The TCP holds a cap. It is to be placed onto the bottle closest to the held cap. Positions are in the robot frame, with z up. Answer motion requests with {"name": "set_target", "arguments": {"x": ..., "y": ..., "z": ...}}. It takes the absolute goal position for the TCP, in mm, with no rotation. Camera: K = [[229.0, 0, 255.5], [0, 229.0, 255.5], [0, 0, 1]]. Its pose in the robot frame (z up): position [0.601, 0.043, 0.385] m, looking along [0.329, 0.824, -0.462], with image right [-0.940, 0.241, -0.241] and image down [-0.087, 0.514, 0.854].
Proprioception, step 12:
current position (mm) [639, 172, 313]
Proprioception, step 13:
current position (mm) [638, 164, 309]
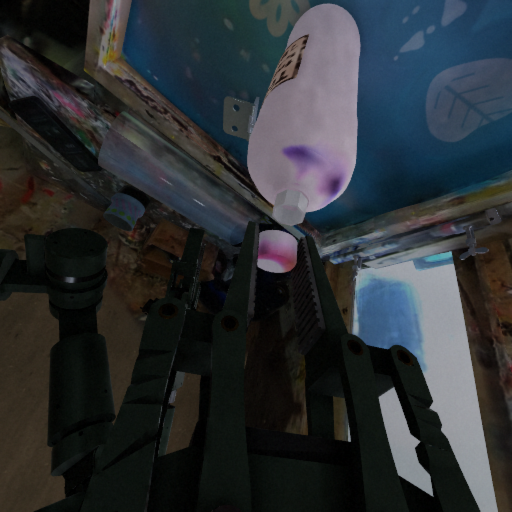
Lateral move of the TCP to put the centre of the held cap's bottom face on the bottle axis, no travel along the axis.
{"name": "set_target", "arguments": {"x": 633, "y": 160, "z": 309}}
